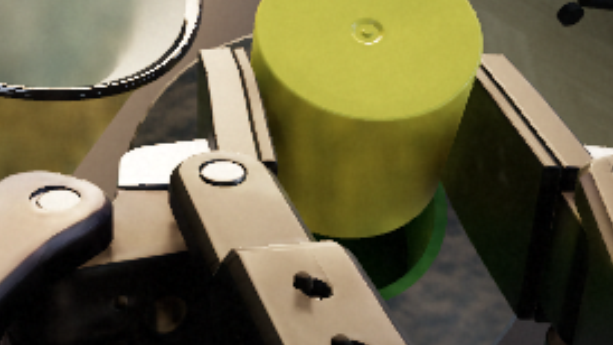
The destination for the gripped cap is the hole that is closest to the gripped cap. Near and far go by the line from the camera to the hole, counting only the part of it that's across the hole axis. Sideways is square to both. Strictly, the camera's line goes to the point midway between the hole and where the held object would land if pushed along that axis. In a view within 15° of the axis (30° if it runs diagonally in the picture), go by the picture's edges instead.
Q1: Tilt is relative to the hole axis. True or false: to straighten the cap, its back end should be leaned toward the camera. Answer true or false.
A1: true

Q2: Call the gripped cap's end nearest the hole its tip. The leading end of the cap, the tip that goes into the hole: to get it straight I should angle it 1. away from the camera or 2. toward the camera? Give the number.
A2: 1

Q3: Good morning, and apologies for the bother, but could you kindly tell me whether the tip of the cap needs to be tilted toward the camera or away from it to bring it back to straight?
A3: Away

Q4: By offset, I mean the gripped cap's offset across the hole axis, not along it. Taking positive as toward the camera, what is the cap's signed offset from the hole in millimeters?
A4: -2 mm

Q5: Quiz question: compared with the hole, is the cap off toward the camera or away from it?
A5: Away from it

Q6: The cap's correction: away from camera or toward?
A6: Toward the camera.

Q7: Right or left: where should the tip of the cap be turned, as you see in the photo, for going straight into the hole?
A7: left

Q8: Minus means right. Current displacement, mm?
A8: 1 mm
